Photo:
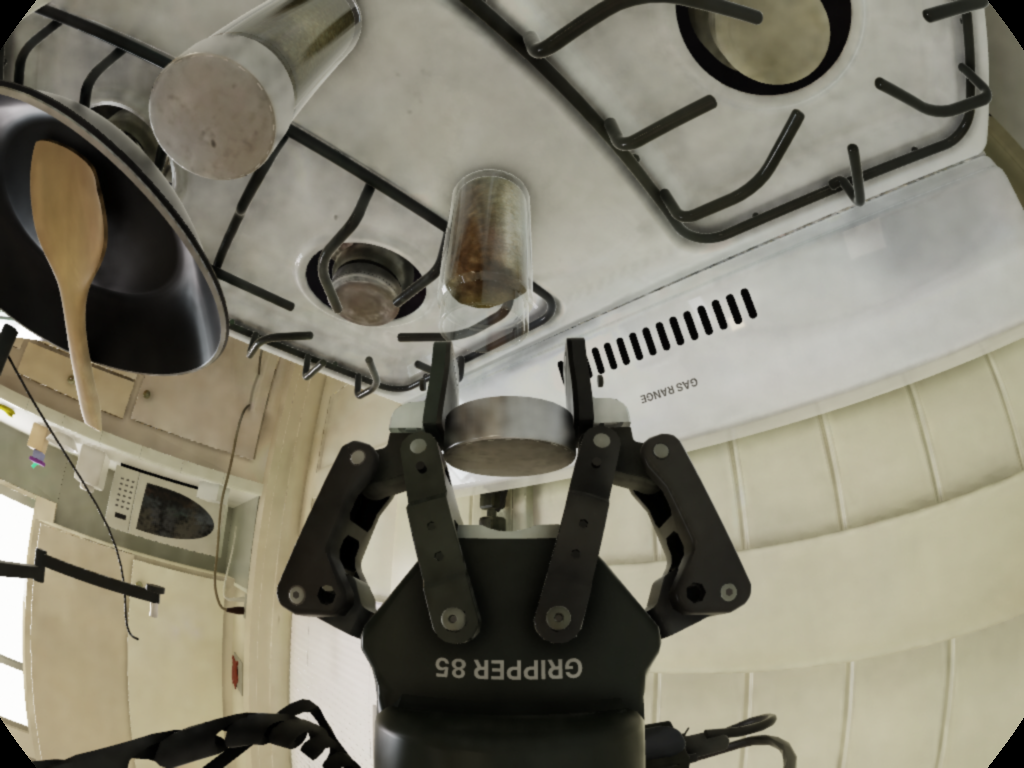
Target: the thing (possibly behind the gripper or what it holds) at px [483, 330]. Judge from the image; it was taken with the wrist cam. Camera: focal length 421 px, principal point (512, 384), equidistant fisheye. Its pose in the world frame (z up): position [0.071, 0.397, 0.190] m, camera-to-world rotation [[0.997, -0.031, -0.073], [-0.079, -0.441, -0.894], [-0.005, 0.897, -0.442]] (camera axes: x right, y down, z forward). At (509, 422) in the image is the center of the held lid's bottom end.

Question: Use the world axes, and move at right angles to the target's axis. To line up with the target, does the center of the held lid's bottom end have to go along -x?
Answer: Yes
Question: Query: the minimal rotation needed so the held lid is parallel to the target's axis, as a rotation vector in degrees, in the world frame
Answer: [1, -1, 0]
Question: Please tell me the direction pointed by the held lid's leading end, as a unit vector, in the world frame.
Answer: [-0.01, -0.02, -1.00]
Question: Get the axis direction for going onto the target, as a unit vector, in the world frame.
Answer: [0.00, 0.00, -1.00]
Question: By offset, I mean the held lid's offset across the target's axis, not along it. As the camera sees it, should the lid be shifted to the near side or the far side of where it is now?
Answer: the far side
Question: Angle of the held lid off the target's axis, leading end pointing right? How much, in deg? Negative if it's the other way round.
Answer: -1
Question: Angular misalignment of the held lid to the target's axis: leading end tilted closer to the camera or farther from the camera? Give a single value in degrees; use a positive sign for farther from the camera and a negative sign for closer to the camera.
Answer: 1
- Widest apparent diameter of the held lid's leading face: 128 px
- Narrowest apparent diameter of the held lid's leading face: 49 px
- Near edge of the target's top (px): (483, 302)
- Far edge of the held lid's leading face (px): (507, 443)
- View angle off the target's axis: 57°
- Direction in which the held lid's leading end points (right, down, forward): [0.00, -0.89, 0.46]
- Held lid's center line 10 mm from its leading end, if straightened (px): (509, 450)
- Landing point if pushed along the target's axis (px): (510, 311)
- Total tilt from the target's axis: 1°
